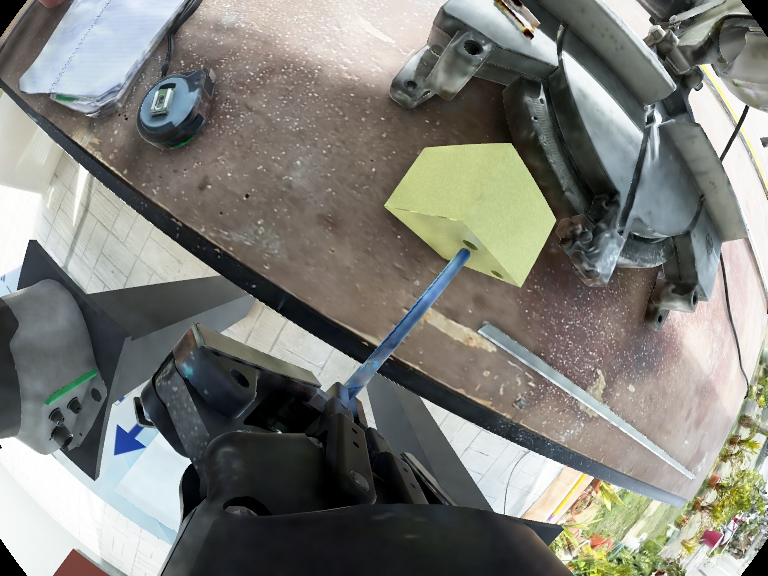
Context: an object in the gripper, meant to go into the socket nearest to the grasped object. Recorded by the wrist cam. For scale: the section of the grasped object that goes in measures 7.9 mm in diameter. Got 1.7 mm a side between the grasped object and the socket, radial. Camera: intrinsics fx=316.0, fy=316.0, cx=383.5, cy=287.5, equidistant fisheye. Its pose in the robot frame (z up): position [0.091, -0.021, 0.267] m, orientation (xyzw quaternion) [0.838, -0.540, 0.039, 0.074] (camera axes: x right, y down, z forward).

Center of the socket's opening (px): (470, 245)
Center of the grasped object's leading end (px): (466, 251)
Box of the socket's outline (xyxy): [462, 240, 477, 250]
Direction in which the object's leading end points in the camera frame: [0.64, -0.70, 0.32]
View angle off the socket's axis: 74°
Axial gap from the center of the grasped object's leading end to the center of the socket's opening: 3.2 mm
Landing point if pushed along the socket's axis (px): (468, 247)
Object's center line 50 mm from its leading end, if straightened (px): (425, 317)
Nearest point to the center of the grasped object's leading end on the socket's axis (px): (467, 249)

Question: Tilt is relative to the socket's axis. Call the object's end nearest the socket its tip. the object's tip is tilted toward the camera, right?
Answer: no

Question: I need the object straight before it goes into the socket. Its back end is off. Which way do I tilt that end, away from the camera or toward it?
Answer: Away from the camera.

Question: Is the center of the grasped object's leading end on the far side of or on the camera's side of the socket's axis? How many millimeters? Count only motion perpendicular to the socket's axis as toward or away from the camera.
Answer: Hard to tell from this view: somewhere between 0.0 mm and 11.0 mm to the far side. A closer look or another angle would help.

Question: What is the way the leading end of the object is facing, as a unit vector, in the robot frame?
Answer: [0.90, -0.34, -0.28]

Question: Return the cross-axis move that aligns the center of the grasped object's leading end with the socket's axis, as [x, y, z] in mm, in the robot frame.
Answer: [0.3, 2.0, 5.9]

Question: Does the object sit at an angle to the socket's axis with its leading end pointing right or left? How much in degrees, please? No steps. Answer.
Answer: Right, 6°

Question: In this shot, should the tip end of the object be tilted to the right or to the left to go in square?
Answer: It should be tilted to the left.

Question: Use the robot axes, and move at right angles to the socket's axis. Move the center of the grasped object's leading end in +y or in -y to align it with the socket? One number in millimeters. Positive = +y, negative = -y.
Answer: 2.0

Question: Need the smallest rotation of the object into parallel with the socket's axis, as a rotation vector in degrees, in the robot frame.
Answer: [-2, -16, 12]

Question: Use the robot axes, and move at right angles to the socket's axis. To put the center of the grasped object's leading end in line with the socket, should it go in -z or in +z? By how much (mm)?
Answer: +z, 5.9 mm
